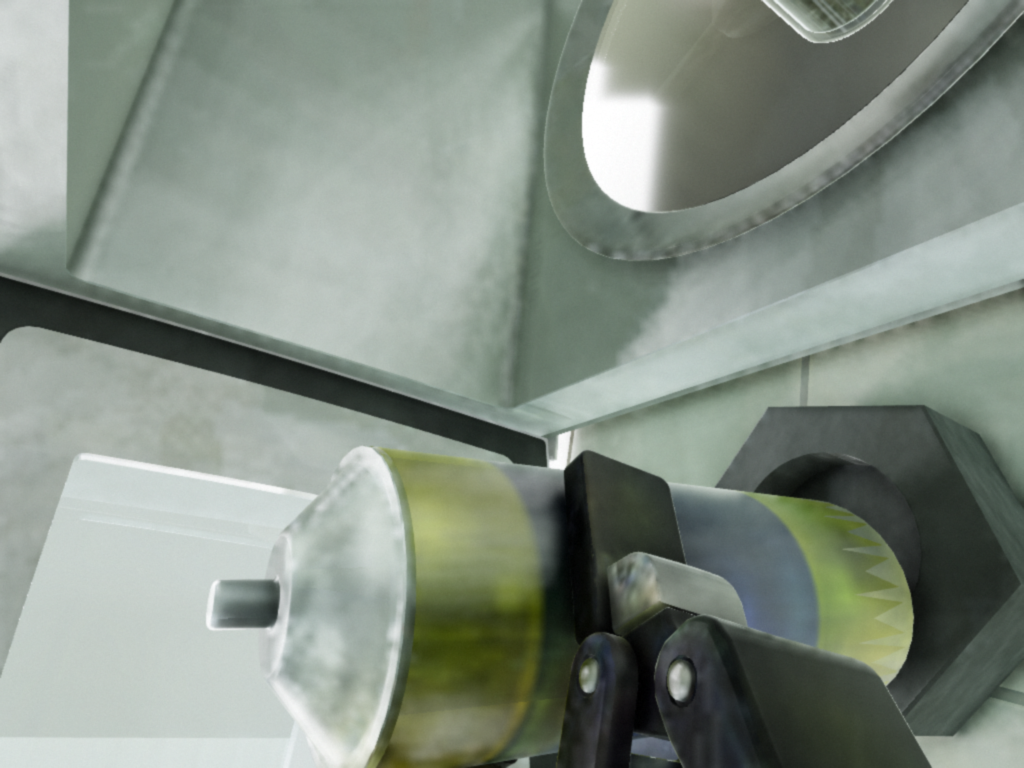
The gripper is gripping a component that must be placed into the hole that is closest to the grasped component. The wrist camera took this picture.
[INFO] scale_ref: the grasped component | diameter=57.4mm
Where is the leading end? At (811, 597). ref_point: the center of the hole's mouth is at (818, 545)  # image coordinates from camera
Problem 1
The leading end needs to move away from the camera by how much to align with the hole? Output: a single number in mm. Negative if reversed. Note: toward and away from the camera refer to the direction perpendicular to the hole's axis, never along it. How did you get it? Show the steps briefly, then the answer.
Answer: Leading end at (811, 597), hole at (818, 545)
Gap along the axis ≈ 15.2 mm
Pushed straight in, it lands at (841, 602)
Its miss has a component of 30.4 px towards the camera
Scale that way ≈ 3.06 px/mm
Offset = 30.4 / 3.06 = 9.9 mm
So: 9.9
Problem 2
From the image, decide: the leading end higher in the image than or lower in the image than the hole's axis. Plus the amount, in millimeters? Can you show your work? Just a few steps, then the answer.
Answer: Leading end at (811, 597), hole at (818, 545)
Gap along the axis ≈ 15.2 mm
Pushed straight in, it lands at (841, 602)
Its miss has a component of 50.9 px down in the image
Scale that way ≈ 3.21 px/mm
Offset = 50.9 / 3.21 = 15.9 mm
So: Lower, 15.9 mm
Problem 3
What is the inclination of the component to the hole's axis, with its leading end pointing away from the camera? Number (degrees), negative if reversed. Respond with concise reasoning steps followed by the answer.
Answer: Leading end at (811, 597)
50 mm back along its center line: (695, 598)
If it were straight, that would be at (697, 574)
The difference has a component of 1.0 px towards the camera
At about 3.13 px/mm, that's 1.0 / 3.13 = 0.3 mm
Its tail end leans asin(0.3 / 50) = 0° that way
So: 0
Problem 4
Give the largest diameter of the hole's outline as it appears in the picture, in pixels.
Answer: 197 px
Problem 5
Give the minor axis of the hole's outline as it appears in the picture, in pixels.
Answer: 181 px
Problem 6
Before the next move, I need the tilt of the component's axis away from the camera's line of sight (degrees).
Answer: 33°
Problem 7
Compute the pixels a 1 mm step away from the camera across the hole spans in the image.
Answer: 2.9
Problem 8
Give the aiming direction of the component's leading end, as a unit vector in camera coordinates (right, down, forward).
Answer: [0.84, 0.17, 0.51]
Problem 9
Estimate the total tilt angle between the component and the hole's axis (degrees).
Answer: 7°
